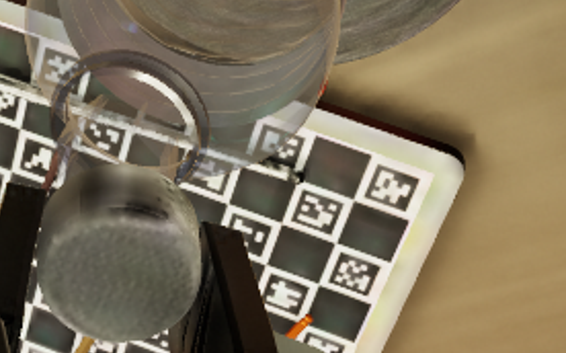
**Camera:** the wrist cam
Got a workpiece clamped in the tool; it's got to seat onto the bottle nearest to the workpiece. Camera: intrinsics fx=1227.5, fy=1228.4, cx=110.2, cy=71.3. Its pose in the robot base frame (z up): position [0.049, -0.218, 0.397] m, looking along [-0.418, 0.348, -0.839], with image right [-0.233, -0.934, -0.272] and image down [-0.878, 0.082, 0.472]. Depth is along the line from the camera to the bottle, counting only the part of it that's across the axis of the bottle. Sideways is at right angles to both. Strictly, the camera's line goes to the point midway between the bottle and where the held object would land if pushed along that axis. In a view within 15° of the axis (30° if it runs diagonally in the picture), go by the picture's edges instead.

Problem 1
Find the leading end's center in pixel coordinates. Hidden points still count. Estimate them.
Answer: x=119, y=233
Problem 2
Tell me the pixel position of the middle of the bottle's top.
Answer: x=112, y=169
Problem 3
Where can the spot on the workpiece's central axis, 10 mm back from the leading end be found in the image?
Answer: x=119, y=271
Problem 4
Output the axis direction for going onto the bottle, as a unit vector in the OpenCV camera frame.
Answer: [0.27, -0.47, 0.84]
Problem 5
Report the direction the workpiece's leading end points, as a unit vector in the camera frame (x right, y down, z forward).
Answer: [0.01, -0.47, 0.88]
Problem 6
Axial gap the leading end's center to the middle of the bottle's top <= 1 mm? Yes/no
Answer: No
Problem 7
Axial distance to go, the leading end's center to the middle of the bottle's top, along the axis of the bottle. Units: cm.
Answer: 1.79 cm
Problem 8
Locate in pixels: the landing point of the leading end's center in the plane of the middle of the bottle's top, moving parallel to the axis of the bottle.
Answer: x=146, y=173
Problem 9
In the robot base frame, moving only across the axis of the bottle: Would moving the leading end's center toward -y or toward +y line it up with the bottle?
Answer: +y
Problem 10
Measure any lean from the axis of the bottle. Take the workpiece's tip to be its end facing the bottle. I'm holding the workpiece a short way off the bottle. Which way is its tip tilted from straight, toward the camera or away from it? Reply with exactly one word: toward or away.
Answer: away
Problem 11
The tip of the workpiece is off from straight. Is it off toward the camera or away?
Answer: away
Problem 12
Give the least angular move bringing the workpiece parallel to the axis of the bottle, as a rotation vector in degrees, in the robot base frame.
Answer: [-15, 2, 0]
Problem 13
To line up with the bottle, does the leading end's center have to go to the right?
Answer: No
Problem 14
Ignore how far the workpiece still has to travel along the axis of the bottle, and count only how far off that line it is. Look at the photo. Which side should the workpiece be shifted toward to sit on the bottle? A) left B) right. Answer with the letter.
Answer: A
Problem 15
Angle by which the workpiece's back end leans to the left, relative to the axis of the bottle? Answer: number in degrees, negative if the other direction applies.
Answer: -14
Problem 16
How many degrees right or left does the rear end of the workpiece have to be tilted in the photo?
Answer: 14° left.
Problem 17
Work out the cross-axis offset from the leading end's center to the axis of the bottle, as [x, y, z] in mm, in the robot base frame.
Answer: [1.2, 6.0, 0.0]
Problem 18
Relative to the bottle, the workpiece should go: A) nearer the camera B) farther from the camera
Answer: B
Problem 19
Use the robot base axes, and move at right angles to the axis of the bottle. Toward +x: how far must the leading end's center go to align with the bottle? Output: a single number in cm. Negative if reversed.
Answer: 0.12
